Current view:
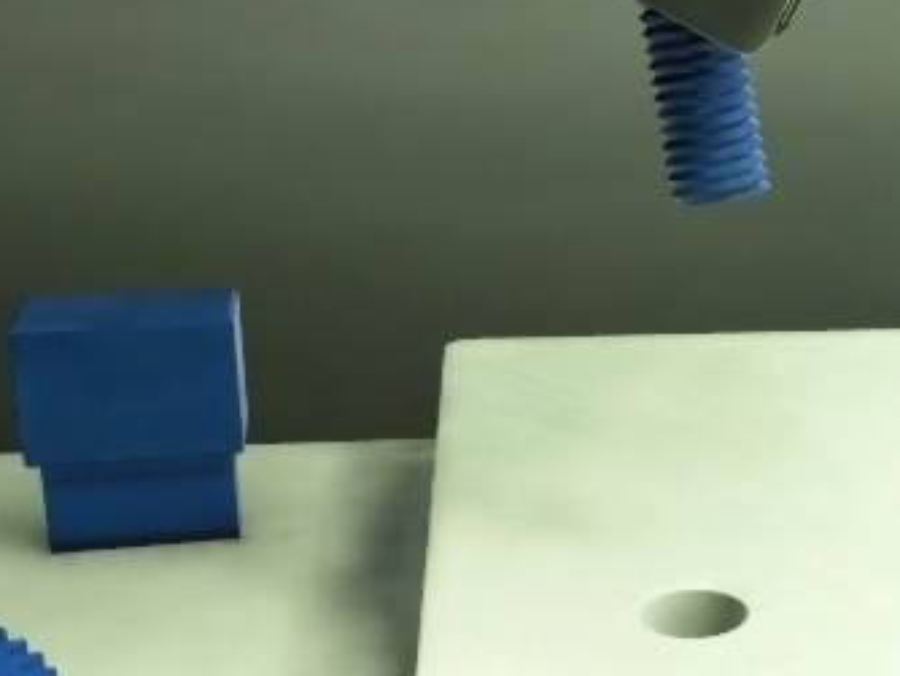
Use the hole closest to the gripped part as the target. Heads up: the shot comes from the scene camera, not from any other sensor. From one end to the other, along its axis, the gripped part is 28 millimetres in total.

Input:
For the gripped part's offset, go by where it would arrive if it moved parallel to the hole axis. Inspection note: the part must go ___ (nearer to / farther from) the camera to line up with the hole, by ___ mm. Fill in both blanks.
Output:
Nearer to, 3.3 mm

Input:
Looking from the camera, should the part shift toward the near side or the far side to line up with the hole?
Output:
Near side

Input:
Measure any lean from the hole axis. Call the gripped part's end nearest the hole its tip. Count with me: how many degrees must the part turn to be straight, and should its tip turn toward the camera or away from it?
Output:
4 degrees, away from the camera.

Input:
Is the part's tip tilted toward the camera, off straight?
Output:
Yes.

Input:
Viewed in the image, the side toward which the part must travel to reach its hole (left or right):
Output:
Left

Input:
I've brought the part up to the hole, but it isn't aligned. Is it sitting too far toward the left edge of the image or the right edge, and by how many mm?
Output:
The right edge, 2.0 mm

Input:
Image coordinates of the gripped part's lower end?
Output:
(721, 194)

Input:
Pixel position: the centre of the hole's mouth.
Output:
(693, 612)

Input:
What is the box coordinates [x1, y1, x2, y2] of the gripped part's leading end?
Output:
[671, 182, 770, 205]

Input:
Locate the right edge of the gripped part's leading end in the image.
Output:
(771, 186)

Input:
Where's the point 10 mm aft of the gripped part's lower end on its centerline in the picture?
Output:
(700, 70)

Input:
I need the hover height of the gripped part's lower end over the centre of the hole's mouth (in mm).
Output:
35.7

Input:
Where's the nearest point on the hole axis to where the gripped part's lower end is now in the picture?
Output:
(695, 203)

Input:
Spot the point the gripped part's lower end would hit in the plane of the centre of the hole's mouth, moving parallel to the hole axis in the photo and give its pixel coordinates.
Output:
(717, 594)

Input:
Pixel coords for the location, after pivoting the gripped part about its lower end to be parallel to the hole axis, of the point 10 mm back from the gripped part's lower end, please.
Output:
(722, 70)
